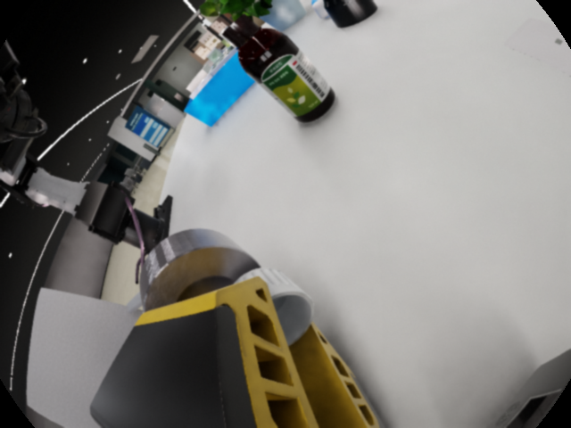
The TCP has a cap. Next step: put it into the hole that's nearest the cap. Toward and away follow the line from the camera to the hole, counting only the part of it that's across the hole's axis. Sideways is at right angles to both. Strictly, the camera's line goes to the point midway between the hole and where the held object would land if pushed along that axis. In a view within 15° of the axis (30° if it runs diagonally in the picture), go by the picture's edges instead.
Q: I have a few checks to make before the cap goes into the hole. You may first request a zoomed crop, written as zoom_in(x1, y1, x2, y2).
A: zoom_in(170, 190, 400, 420)
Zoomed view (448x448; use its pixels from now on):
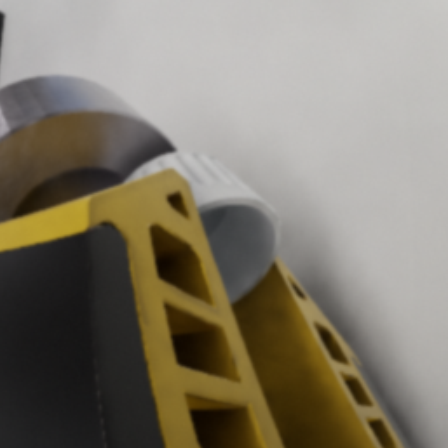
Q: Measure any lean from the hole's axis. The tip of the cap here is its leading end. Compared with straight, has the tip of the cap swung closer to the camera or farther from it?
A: farther
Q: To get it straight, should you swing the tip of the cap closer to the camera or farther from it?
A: closer
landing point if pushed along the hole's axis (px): (163, 197)
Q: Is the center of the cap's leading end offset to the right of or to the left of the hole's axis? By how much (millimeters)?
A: right, 19.2 mm
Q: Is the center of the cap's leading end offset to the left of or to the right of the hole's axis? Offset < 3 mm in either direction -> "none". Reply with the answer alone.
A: right
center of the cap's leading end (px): (172, 206)
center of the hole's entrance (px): (79, 229)
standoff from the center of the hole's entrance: 4.1 mm
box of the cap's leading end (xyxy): [108, 148, 231, 257]
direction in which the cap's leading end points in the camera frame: [-0.47, -0.25, 0.85]
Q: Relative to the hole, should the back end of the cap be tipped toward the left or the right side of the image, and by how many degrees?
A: Toward the right side, 7 degrees
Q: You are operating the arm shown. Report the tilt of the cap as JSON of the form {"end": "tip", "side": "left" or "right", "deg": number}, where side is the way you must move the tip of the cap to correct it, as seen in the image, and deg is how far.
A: {"end": "tip", "side": "left", "deg": 7}
